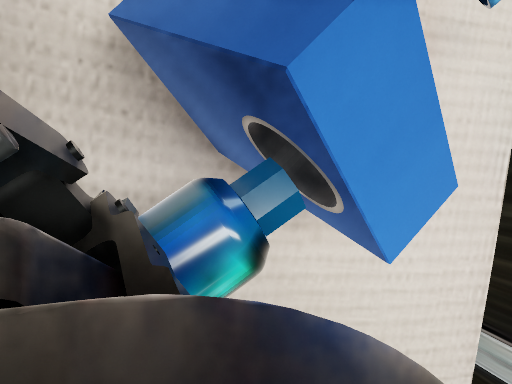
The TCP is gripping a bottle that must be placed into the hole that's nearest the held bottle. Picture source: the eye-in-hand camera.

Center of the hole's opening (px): [290, 166]
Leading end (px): [286, 184]
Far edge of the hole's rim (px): [282, 175]
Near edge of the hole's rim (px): [301, 153]
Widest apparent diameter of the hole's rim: 119 px
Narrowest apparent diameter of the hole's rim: 30 px
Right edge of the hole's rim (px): [333, 207]
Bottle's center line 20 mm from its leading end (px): [240, 216]
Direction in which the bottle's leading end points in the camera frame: [0.81, -0.57, 0.14]
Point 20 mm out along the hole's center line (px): [253, 205]
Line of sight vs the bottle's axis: 78 deg
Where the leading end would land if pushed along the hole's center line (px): [298, 170]
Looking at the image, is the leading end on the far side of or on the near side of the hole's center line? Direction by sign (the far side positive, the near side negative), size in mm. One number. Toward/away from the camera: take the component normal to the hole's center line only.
-3
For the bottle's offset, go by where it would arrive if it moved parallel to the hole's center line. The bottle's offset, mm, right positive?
3 mm
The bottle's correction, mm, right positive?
-3 mm
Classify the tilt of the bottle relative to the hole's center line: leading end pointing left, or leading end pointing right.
Right
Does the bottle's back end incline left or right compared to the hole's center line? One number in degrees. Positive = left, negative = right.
+11
